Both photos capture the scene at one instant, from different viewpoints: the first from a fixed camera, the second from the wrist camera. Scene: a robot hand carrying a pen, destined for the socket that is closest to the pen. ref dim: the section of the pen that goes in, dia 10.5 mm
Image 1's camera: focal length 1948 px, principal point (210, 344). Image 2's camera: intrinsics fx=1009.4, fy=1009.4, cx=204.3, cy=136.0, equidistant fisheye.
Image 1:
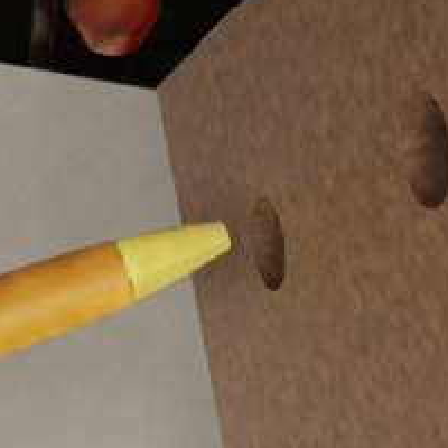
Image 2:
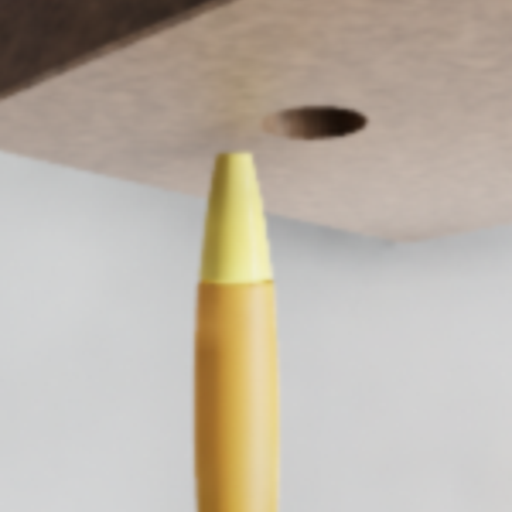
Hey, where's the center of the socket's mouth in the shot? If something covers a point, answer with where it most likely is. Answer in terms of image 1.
(267, 243)
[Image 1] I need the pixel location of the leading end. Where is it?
(225, 233)
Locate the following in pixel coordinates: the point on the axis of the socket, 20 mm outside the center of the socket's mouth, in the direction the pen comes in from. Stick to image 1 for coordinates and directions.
(127, 263)
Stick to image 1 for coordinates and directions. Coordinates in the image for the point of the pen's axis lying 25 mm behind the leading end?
(58, 294)
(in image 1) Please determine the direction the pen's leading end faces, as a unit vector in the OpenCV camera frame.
[0.93, -0.34, 0.16]
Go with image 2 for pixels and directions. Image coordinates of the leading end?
(233, 153)
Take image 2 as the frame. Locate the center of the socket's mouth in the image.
(313, 123)
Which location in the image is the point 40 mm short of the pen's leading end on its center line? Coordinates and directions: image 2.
(236, 473)
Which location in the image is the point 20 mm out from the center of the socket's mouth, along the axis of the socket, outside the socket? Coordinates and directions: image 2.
(317, 291)
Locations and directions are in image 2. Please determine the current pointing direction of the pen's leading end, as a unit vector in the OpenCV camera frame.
[-0.01, -1.00, 0.05]
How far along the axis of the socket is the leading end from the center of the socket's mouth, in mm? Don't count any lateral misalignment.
2.3 mm
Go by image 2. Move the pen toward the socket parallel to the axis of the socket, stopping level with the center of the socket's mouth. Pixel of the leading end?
(233, 134)
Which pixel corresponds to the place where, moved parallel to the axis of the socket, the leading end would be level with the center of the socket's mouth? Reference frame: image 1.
(241, 231)
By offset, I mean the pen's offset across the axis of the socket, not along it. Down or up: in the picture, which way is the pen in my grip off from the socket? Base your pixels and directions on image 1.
up
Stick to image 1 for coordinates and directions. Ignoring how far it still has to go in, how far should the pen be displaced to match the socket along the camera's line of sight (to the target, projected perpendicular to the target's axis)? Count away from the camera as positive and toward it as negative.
-10.2 mm
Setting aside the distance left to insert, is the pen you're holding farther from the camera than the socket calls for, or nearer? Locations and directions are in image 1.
Farther
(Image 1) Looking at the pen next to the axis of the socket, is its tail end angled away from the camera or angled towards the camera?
Away
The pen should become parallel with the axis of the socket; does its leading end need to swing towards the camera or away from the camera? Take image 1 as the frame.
Away
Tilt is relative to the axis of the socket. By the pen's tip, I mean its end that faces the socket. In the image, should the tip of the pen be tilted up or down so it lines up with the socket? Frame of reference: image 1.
down
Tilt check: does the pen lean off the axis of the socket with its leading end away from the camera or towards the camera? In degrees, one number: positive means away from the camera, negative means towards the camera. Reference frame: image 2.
-14
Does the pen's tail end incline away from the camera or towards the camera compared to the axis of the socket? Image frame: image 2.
Away
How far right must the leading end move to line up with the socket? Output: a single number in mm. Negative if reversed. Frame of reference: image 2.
9.7
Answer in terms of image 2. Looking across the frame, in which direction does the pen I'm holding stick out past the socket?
To the left.
